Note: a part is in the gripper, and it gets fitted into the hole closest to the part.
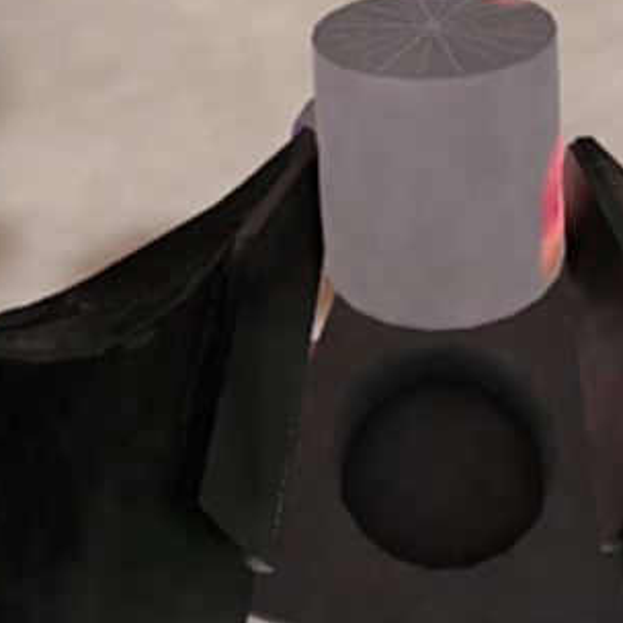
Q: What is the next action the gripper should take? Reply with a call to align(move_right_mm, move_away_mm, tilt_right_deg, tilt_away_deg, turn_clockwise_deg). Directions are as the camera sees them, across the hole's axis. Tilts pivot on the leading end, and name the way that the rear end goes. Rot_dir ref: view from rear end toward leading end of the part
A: align(2.7, -15.9, 5, -23, 0)
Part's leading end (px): (444, 247)
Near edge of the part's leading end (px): (433, 330)
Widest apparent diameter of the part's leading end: 239 px
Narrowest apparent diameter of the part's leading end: 145 px
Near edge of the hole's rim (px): (437, 570)
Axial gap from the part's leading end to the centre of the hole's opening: 54.2 mm
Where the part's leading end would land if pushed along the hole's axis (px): (438, 369)
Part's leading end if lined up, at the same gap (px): (454, 329)
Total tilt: 23°
